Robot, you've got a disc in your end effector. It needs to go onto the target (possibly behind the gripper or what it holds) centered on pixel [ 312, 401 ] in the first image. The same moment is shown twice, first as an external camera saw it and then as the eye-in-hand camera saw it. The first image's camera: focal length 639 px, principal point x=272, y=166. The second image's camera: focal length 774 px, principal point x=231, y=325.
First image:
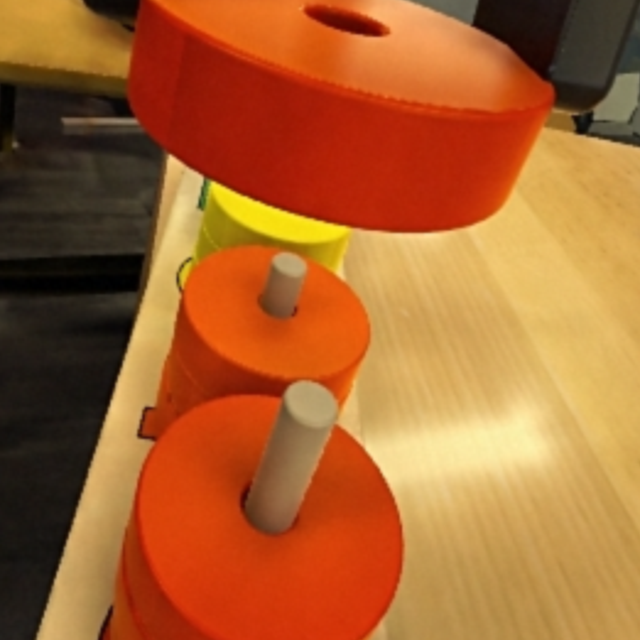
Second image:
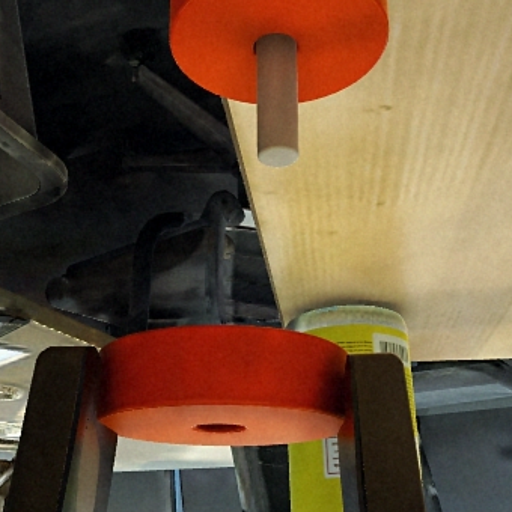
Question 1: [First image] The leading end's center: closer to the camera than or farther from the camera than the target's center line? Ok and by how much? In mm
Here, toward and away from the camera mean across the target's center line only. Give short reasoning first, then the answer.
The first image: leading end at x=320, y=123, target at x=312, y=401
The second image: leading end at x=223, y=359, target at x=278, y=158
Let g be the gap along the axis, d the offset away from the first image's camera, and s the offset to the right in the first image
s ≈ -8.9 mm
In the first image it looks 23.6 mm out along the axis: 0.7 g + 0.71 d + 0.06 s = 23.6
In the second image it looks 28.7 mm out along the axis: 0.88 g - 0.46 d + 0.12 s = 28.7
Solving: g = 34.0 mm, d = 0.4 mm
Answer: farther, 0.4 mm
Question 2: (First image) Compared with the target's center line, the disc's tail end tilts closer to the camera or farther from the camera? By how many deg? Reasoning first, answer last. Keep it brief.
Leading end at x=320, y=123
10 mm back along its center line: x=350, y=23
If it were straight, that would be at x=350, y=23
The difference has a component of 0.2 px farther from the camera
At about 2.85 px/mm, that's 0.2 / 2.85 = 0.1 mm
Its tail end leans asin(0.1 / 10) = 1° that way, so its leading end points closer to the camera
Answer: farther, 1°
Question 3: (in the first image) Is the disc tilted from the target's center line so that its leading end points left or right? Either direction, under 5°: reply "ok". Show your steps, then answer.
Leading end at x=320, y=123
10 mm back along its center line: x=350, y=23
If it were straight, that would be at x=350, y=23
The difference has a component of 0.8 px left
At about 11.18 px/mm, that's 0.8 / 11.18 = 0.1 mm
Its tail end leans asin(0.1 / 10) = 1° that way, so its leading end points right
Answer: ok
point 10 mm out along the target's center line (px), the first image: x=336, y=339
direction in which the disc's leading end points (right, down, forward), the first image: [-0.23, 0.86, 0.46]
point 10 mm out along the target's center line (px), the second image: x=279, y=215
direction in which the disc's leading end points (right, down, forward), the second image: [0.01, -0.96, 0.29]
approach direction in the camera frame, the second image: [0.00, -0.96, 0.28]
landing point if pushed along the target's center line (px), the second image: x=224, y=152
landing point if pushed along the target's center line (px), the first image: x=243, y=372
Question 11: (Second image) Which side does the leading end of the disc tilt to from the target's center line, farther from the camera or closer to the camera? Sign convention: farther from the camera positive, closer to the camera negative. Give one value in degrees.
0
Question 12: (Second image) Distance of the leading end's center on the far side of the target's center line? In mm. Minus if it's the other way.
-2.3
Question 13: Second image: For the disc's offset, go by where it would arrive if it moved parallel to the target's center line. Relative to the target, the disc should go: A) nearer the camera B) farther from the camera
B
